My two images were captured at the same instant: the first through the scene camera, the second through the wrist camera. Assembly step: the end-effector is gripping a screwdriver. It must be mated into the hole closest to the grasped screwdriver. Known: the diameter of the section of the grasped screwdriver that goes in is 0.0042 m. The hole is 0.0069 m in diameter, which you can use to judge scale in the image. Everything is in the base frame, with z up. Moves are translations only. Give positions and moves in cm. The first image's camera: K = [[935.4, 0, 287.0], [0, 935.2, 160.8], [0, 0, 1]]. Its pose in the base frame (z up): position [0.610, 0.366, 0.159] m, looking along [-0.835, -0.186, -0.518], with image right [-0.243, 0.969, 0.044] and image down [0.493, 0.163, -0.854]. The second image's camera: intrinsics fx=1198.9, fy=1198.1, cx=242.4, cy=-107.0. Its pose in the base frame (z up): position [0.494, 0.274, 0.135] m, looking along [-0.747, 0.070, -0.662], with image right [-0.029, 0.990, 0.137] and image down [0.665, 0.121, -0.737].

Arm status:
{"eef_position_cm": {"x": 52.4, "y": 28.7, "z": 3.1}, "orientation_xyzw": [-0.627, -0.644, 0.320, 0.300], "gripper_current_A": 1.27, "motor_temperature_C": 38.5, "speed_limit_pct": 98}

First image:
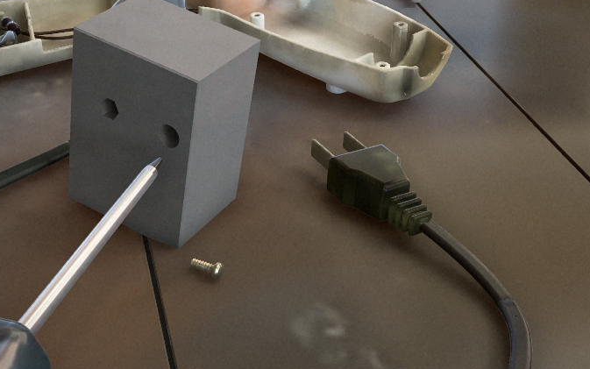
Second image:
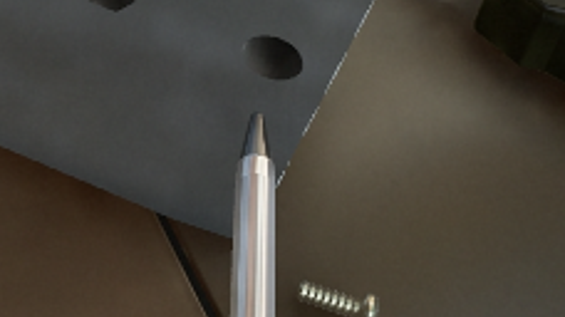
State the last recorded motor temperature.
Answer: 38.5 C
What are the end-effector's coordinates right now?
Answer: {"x": 52.4, "y": 28.7, "z": 3.1}
